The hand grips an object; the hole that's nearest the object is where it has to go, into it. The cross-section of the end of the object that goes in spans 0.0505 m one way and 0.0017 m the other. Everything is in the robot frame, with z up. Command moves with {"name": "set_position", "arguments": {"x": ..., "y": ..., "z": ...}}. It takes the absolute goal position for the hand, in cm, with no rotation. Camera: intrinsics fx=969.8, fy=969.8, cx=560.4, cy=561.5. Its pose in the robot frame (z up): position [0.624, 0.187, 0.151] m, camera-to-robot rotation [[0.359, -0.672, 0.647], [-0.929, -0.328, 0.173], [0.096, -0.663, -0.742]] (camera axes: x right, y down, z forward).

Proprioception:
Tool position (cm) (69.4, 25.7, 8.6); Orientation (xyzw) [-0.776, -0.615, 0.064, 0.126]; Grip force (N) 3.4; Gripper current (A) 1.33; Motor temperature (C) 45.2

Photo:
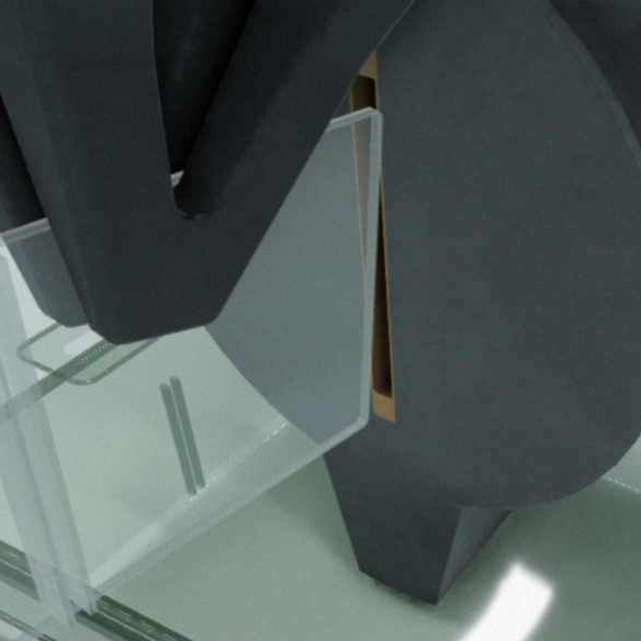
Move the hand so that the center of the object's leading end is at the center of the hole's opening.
{"name": "set_position", "arguments": {"x": 70.4, "y": 26.2, "z": 8.4}}
